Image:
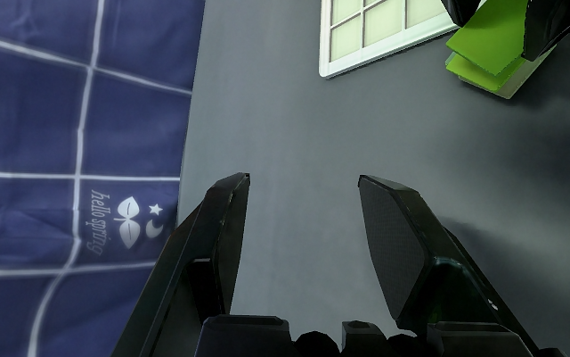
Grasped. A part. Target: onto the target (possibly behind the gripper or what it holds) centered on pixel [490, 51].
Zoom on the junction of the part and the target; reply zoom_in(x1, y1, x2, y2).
zoom_in(350, 0, 570, 220)
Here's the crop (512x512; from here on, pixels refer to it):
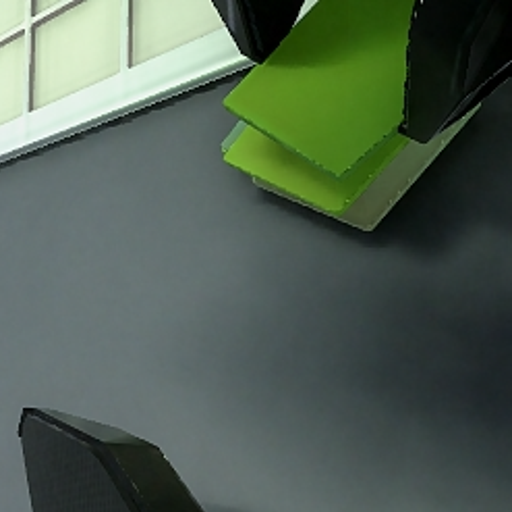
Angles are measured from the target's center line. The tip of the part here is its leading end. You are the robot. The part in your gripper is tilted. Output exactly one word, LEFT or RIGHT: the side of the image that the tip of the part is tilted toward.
LEFT
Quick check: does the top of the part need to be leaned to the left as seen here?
Yes.
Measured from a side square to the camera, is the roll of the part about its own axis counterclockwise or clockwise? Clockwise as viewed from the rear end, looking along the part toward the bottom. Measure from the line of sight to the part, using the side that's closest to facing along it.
Counterclockwise
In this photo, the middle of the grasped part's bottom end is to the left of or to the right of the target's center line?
Right
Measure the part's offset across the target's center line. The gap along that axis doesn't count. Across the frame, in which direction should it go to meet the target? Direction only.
left
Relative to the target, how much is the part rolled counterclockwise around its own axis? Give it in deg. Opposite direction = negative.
-7
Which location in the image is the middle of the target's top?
[328, 120]
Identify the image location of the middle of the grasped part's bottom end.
[347, 78]
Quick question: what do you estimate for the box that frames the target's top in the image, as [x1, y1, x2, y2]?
[220, 30, 465, 214]
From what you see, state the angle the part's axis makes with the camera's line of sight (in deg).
28°
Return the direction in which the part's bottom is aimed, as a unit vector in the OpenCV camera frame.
[0.68, 0.09, 0.73]
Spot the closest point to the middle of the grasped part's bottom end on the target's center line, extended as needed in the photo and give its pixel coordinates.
[310, 92]
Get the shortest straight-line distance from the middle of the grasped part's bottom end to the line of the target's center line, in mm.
5.3 mm
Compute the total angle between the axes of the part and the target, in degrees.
6°
